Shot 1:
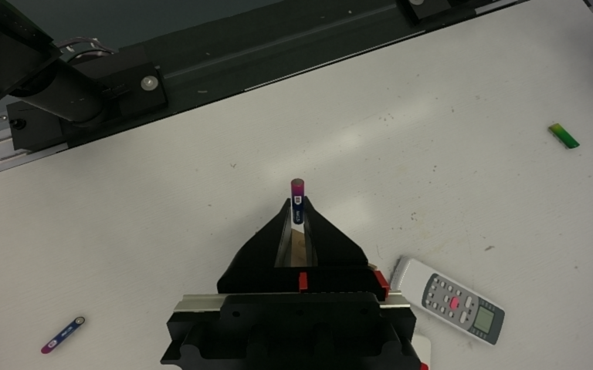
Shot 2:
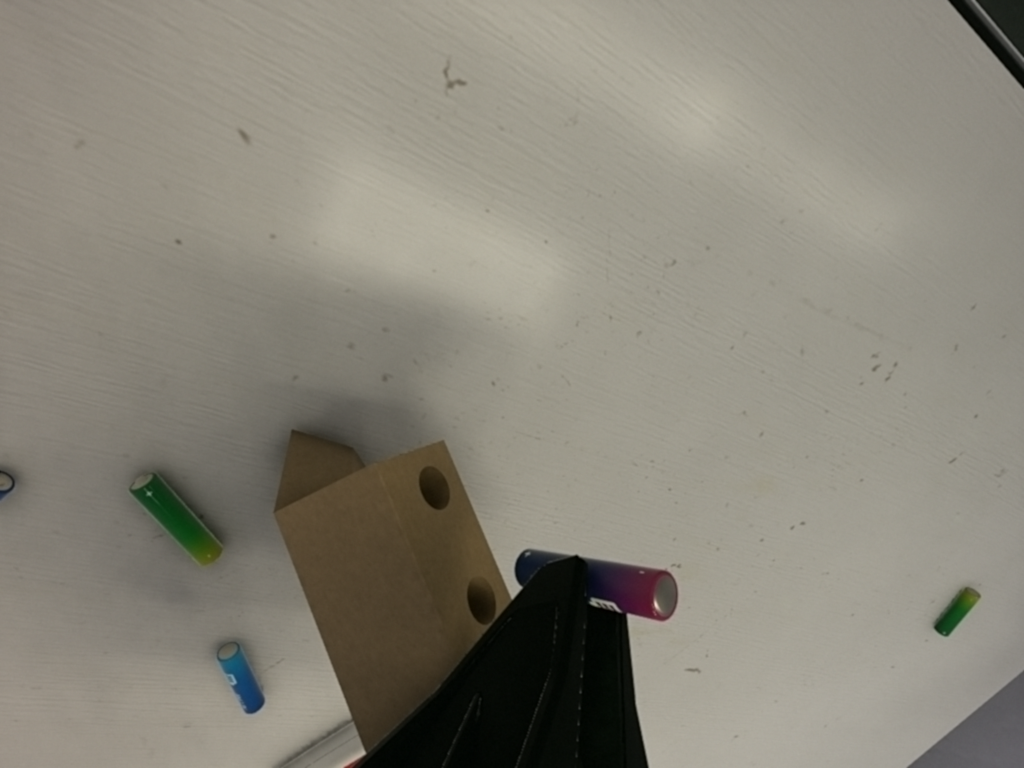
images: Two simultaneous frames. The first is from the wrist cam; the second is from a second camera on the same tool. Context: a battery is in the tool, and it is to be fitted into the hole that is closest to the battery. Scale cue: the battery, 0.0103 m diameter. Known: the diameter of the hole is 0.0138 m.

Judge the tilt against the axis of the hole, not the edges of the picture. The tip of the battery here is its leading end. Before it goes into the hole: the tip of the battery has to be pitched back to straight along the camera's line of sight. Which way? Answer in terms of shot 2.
Toward the lens
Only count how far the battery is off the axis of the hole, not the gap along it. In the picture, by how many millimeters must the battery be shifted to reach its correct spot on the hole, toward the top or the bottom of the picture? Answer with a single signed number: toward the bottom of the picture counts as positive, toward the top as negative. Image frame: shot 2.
+5.0 mm
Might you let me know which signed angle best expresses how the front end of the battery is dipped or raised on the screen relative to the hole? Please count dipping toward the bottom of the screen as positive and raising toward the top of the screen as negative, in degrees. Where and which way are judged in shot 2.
-18.4°
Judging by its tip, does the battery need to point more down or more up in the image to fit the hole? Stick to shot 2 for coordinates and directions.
down
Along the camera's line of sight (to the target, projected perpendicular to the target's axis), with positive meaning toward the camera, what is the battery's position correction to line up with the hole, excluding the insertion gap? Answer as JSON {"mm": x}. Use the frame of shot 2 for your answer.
{"mm": -6.1}
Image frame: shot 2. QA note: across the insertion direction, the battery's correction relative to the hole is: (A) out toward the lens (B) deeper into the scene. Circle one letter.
B
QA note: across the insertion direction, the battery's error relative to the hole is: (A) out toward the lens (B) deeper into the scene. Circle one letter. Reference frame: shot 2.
A
